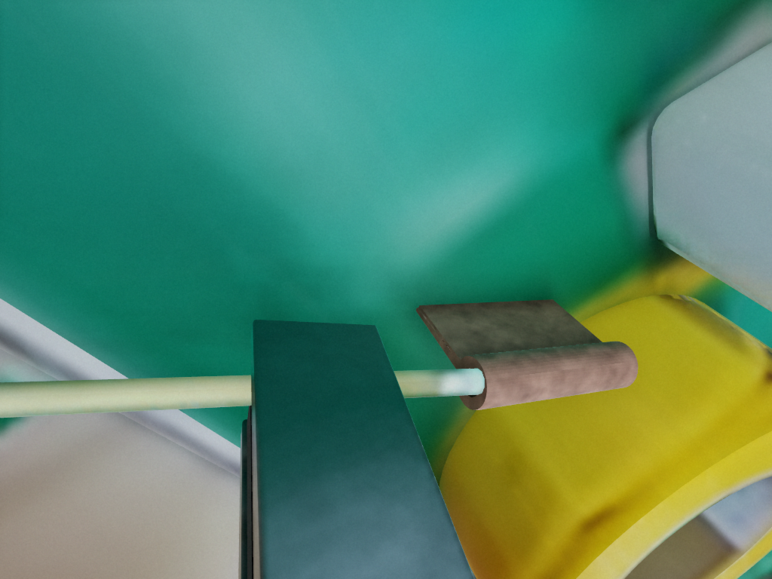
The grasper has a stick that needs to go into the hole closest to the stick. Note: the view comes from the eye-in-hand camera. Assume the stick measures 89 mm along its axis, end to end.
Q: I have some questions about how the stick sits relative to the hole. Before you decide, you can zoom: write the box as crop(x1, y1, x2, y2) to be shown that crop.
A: crop(370, 310, 520, 460)
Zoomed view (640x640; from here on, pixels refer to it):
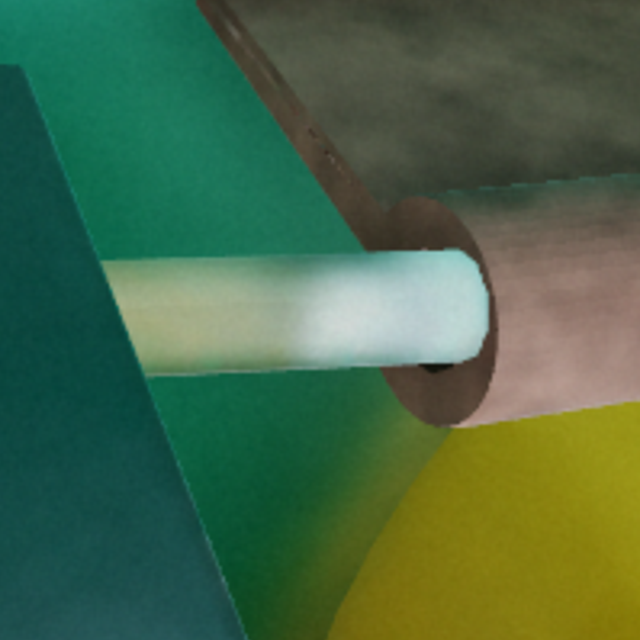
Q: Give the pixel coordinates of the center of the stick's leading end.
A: (460, 305)
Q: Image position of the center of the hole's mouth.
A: (428, 311)
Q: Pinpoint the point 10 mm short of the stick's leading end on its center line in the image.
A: (273, 313)
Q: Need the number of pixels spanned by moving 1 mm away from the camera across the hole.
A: 11.2
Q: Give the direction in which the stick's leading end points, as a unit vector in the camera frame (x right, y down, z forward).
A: [0.94, 0.03, 0.34]
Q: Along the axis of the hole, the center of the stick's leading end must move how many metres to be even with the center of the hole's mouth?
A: 0.002 m
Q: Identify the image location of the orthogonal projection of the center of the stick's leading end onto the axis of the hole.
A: (402, 314)
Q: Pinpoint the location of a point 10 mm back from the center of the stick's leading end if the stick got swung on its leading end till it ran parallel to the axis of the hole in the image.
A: (284, 327)
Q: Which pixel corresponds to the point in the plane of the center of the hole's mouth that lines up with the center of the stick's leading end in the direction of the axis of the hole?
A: (486, 302)
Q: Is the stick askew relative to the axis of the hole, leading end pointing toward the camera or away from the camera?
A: Toward
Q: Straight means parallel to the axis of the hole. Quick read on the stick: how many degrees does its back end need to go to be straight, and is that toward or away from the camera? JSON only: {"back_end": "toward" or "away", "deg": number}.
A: {"back_end": "toward", "deg": 5}
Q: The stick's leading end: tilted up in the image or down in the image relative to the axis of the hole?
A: Down
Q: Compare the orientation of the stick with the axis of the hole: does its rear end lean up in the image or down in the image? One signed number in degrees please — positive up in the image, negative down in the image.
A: 4
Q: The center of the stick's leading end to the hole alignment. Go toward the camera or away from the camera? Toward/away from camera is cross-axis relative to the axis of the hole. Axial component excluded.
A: Away
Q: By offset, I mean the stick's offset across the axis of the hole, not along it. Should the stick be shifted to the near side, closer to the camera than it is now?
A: No
